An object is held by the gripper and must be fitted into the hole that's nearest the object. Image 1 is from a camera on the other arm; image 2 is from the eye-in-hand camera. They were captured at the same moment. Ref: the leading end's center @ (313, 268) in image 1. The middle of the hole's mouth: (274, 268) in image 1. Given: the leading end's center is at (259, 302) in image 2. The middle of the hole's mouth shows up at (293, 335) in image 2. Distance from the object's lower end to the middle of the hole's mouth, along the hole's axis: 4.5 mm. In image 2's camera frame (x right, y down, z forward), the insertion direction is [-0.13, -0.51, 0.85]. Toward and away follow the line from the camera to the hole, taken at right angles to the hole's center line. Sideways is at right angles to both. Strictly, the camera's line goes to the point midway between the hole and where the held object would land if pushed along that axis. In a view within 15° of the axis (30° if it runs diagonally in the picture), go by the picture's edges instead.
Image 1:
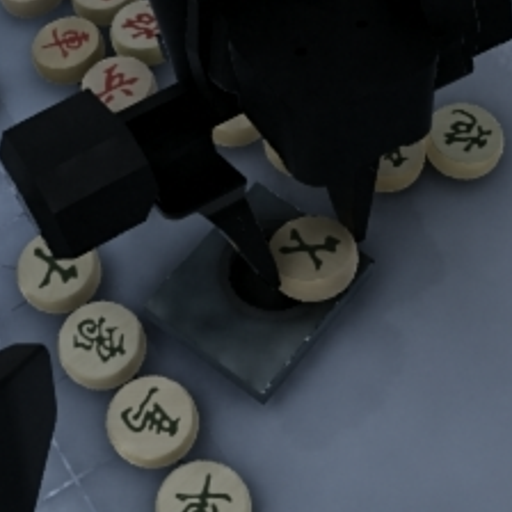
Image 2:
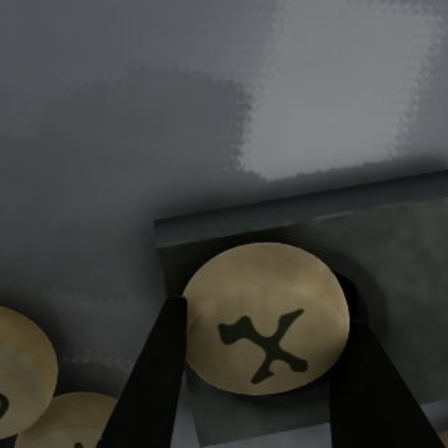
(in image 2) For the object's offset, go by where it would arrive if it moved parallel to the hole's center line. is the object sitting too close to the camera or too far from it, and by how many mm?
too close to the camera, 15.7 mm
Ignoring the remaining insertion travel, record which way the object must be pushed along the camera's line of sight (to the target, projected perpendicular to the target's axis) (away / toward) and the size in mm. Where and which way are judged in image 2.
Away, 15.7 mm
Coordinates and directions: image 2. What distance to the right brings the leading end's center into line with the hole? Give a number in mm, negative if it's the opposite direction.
+4.7
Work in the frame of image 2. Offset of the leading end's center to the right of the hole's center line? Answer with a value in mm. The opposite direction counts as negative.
-4.7
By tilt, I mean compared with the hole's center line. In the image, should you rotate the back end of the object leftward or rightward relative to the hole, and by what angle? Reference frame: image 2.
Rightward, 8°
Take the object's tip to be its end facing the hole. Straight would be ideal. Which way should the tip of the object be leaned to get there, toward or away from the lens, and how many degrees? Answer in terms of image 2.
Away from the lens, 10°
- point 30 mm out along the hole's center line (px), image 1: (272, 233)
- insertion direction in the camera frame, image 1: [0.00, 0.35, 0.94]
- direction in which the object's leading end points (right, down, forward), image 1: [0.11, 0.53, 0.84]
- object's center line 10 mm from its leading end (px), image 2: (264, 334)
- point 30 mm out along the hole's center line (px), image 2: (330, 419)
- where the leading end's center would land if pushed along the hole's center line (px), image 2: (255, 292)
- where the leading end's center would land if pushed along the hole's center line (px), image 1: (313, 272)
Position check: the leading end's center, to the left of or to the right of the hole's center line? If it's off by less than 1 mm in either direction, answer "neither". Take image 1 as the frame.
right
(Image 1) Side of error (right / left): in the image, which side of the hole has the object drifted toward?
Right
